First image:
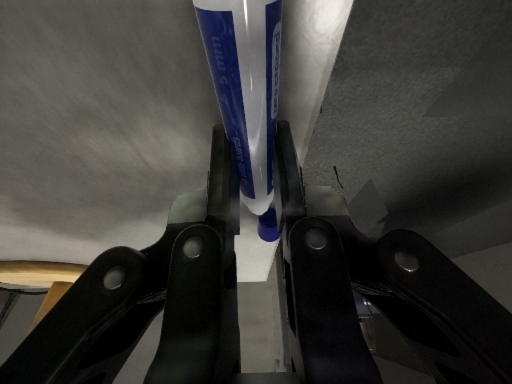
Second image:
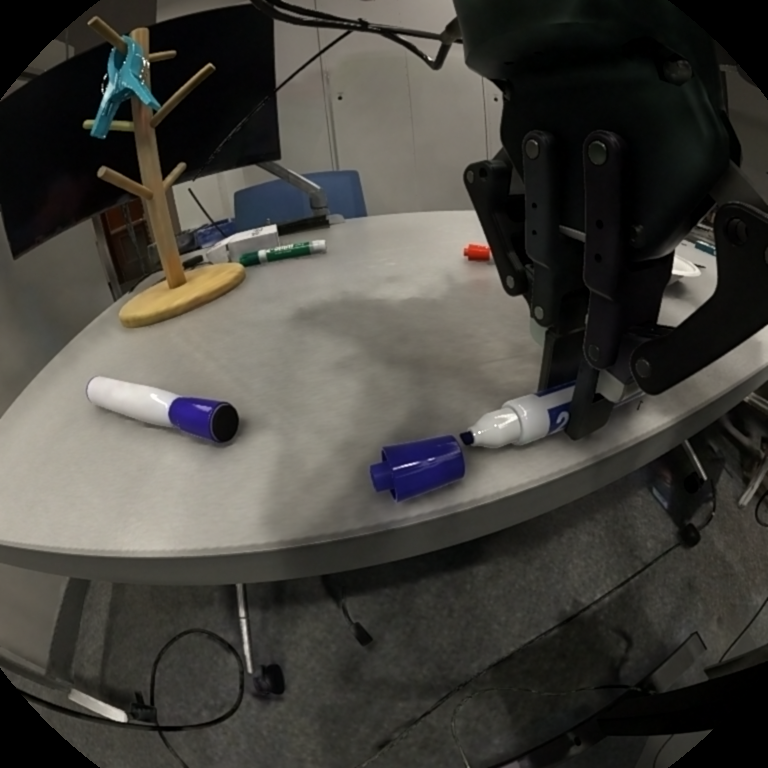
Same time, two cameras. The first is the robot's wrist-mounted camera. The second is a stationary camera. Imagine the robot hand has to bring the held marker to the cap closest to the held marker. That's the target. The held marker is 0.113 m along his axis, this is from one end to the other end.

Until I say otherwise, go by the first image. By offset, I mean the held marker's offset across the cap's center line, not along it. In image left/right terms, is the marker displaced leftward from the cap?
Yes
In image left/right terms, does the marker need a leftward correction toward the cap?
No
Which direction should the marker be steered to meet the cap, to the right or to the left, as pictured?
It should be steered to the right.
